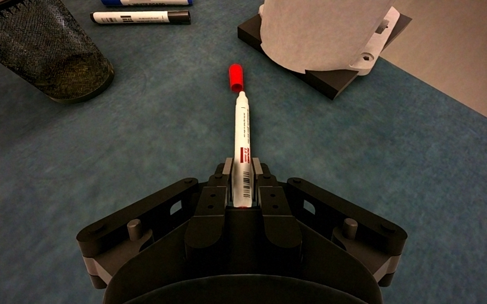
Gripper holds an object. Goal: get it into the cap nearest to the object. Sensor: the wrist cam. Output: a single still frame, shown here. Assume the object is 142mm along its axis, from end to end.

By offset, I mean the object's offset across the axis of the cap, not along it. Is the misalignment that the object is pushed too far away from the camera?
No
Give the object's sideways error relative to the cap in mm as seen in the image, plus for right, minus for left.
+6.1 mm
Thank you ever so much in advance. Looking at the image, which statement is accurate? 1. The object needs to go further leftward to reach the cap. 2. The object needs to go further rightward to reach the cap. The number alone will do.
1
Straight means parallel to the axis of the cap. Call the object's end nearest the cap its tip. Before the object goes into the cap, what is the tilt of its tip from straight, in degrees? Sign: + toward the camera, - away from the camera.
-4°
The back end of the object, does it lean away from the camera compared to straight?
No
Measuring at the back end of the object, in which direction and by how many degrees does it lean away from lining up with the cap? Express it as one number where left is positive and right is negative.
+3°
